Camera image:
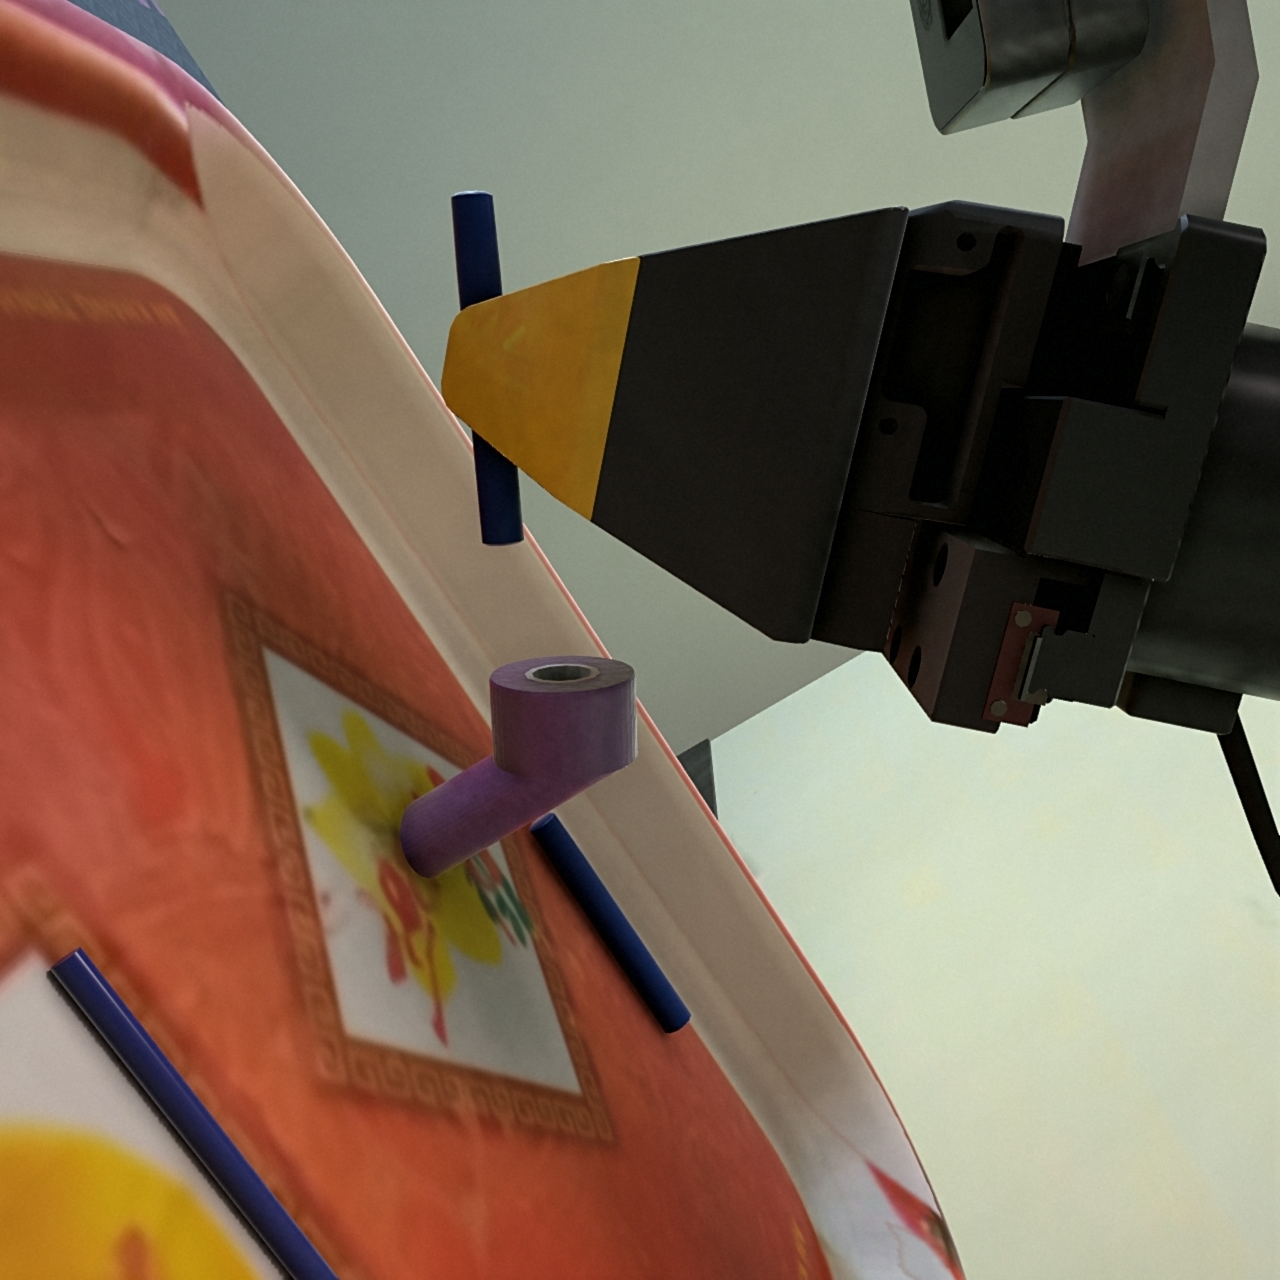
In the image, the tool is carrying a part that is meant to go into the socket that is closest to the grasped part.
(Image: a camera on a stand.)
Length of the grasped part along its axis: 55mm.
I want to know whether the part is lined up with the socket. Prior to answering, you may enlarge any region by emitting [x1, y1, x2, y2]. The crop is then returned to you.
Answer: [380, 430, 730, 780]
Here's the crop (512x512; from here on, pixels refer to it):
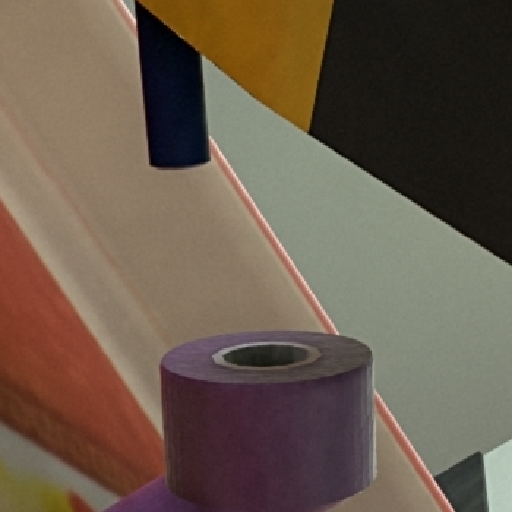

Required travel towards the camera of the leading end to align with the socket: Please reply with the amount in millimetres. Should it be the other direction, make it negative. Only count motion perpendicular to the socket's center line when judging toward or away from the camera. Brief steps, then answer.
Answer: Leading end at (180, 167), socket at (267, 355)
Gap along the axis ≈ 20.9 mm
Pushed straight in, it lands at (188, 346)
Its miss has a component of 12.8 px farther from the camera
Scale that way ≈ 2.18 px/mm
Offset = 12.8 / 2.18 = 5.9 mm
So: 5.9

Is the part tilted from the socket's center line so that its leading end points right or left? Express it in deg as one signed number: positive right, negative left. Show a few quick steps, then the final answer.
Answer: Leading end at (180, 167)
10 mm back along its center line: (172, 78)
If it were straight, that would be at (176, 78)
The difference has a component of 4.0 px left
At about 9.01 px/mm, that's 4.0 / 9.01 = 0.4 mm
Its tail end leans asin(0.4 / 10) = 2° that way, so its leading end points right
So: 2

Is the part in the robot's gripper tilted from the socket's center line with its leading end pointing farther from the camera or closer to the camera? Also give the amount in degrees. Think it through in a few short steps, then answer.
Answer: If it were straight, the part would be seen about 82° from end-on
It's seen about 84° from end-on
Its tail end leans 84 - 82 = 2° farther from the camera, so its leading end points closer to the camera
So: closer, 2 degrees

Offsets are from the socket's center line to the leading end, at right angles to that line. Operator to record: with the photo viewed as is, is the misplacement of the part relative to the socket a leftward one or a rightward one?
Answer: Leftward

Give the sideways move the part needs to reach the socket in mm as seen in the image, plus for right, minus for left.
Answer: +8.8 mm

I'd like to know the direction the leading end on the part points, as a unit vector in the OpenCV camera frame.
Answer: [0.07, 0.98, 0.20]

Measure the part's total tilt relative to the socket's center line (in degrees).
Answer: 3 degrees
